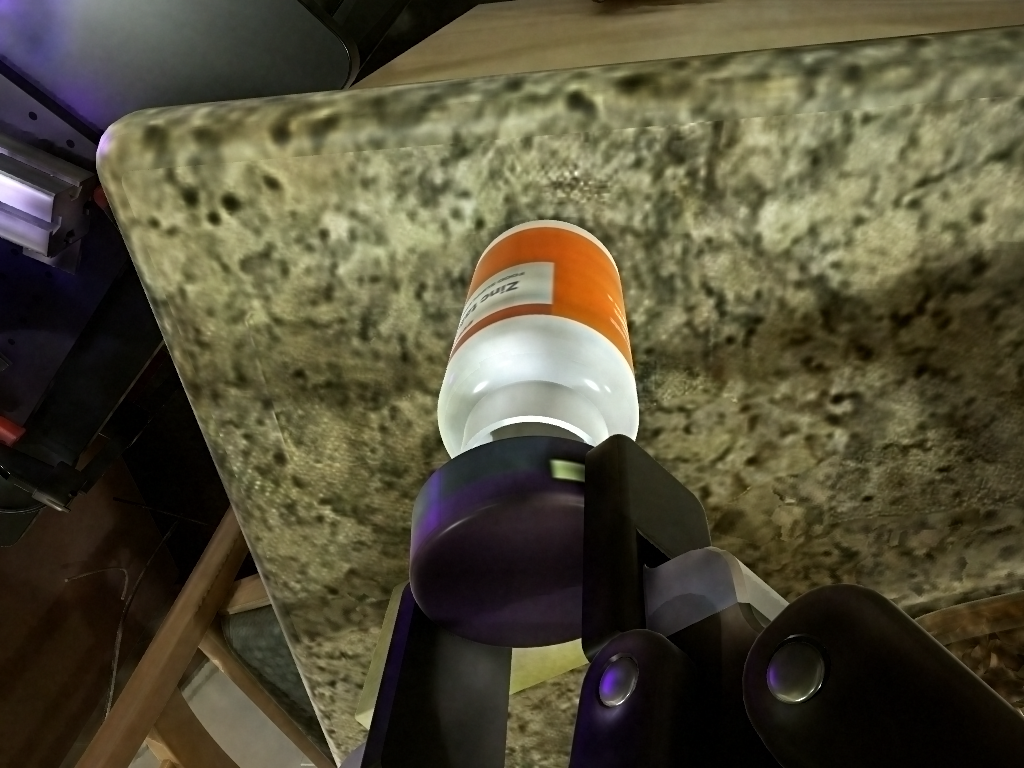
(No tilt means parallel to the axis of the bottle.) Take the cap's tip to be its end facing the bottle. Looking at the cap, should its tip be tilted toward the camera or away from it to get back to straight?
away

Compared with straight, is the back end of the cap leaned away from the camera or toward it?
Away from the camera

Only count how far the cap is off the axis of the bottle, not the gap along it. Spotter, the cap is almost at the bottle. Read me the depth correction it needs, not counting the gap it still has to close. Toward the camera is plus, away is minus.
-16.2 mm

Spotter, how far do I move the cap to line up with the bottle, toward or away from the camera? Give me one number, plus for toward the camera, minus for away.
-16.2 mm

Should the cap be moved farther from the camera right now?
Yes

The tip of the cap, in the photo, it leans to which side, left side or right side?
left

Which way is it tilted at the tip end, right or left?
left

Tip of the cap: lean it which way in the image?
Right
